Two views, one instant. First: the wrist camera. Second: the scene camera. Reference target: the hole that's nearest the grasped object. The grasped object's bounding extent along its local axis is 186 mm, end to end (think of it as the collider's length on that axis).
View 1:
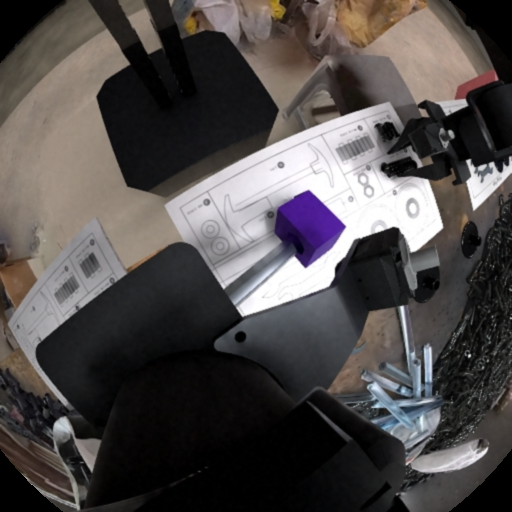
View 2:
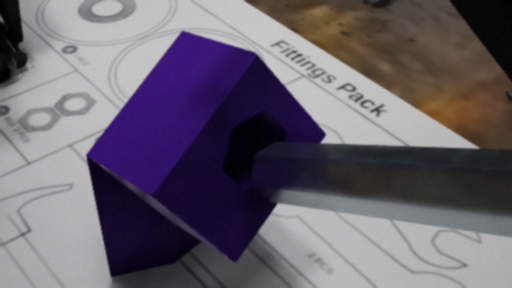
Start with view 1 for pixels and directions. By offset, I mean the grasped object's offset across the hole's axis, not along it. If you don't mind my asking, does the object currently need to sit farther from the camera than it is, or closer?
closer
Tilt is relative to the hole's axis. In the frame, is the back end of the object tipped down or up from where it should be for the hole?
down
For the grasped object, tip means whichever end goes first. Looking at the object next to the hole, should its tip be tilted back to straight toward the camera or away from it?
Its tip should be tilted back toward the camera.
